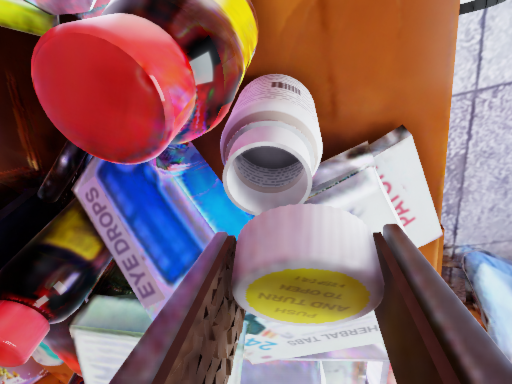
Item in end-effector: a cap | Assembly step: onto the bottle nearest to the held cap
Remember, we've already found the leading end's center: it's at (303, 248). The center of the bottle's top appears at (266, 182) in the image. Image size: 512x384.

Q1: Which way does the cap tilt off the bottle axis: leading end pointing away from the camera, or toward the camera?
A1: toward

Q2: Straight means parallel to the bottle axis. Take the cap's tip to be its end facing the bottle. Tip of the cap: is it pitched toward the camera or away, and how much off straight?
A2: Toward, 11°

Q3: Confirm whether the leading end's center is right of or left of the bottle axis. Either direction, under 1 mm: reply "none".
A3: right

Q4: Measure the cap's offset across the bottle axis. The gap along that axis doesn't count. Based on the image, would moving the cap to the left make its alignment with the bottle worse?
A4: No

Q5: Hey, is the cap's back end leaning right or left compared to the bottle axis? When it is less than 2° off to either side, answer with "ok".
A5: ok

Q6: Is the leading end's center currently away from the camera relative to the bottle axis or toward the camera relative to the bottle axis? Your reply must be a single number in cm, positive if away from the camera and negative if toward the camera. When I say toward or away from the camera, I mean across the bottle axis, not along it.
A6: 0.52

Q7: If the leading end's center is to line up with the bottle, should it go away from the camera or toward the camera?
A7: toward
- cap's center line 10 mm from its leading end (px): (304, 281)
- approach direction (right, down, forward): [0.10, -0.57, 0.82]
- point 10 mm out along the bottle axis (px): (264, 199)
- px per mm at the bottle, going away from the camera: 2.4
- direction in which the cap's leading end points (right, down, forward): [0.07, -0.71, 0.70]
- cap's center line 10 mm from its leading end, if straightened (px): (304, 276)
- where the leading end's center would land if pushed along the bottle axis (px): (300, 196)
